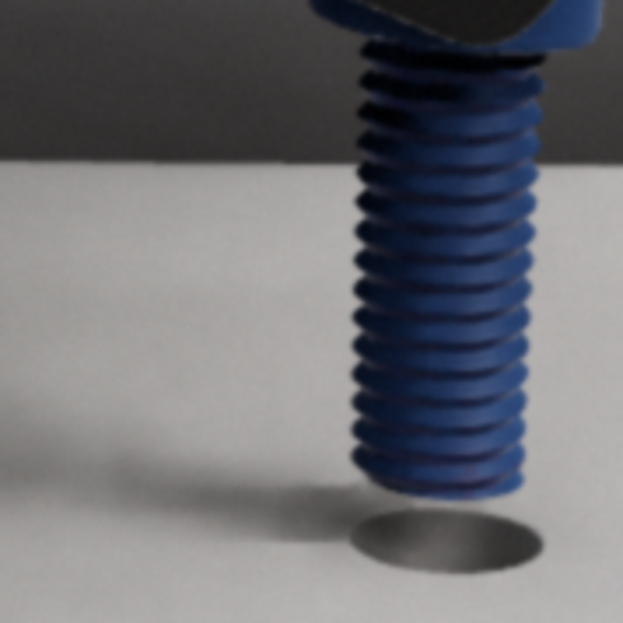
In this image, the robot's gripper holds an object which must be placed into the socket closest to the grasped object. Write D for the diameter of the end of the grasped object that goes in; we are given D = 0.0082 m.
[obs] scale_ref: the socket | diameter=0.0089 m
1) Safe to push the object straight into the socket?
Yes. It's lined up and straight, so slide it straight in.

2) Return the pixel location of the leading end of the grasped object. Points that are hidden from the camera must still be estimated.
[437, 474]

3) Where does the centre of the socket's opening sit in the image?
[446, 538]

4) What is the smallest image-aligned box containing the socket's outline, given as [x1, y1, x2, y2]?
[351, 506, 540, 571]

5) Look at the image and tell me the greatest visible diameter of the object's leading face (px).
175 px

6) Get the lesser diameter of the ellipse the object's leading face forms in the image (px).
55 px

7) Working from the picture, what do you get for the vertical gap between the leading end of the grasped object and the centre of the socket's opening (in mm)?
3.0 mm

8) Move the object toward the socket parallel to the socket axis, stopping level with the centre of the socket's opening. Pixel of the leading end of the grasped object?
[438, 535]
